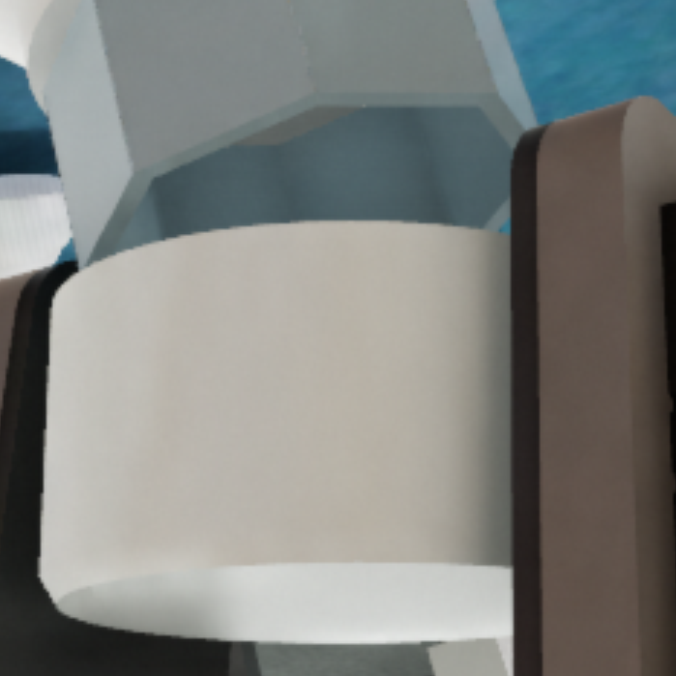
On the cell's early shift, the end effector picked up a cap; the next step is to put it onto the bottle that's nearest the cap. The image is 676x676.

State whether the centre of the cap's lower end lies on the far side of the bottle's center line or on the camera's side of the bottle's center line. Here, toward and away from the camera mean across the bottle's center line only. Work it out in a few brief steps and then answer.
Leading end at (347, 318), bottle at (319, 219)
Gap along the axis ≈ 6.7 mm
Pushed straight on, it lands at (321, 225)
Its miss has a component of 5.6 px away from the camera
Scale that way ≈ 7.16 px/mm
Offset = 5.6 / 7.16 = 0.8 mm
Answer: Far side
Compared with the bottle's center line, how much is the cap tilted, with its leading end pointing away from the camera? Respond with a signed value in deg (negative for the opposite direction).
-7
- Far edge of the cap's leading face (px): (375, 390)
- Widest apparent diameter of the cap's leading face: 588 px
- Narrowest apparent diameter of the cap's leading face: 170 px
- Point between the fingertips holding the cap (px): (357, 336)
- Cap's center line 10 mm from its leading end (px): (348, 480)
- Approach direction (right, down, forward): [-0.25, -0.84, 0.48]
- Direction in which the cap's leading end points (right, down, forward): [-0.01, -0.93, 0.36]
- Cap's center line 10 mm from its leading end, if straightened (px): (389, 469)
